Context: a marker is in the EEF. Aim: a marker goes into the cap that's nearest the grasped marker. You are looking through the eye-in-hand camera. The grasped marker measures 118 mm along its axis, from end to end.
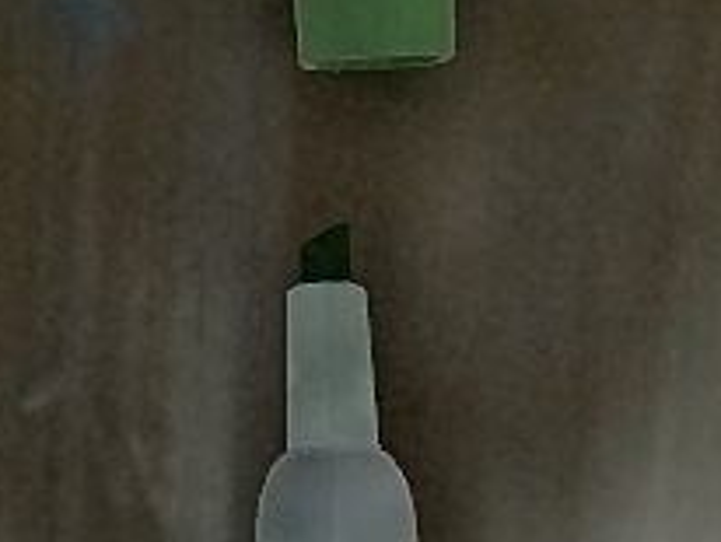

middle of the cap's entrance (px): (377, 62)
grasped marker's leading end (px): (332, 222)
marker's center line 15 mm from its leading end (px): (338, 369)
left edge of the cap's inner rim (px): (310, 66)
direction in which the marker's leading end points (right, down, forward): [-0.04, -1.00, 0.06]
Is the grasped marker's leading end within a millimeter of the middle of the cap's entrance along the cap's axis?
no
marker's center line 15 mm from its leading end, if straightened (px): (339, 369)
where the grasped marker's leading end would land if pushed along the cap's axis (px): (323, 64)
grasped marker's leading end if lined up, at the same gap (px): (384, 219)
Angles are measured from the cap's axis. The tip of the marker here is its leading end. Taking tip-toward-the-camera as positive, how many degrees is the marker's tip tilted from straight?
-11.4 degrees
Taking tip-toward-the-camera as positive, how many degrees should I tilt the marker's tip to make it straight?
11.4 degrees
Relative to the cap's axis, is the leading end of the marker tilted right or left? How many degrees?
0.4 deg right
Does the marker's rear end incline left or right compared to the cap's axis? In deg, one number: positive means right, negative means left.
-0.4
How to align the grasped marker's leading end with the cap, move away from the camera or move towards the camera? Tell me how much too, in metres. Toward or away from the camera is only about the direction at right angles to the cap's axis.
Unclear from this view: probably between 0.0070 m towards and 0.0100 m away. A closer look or another angle would help.
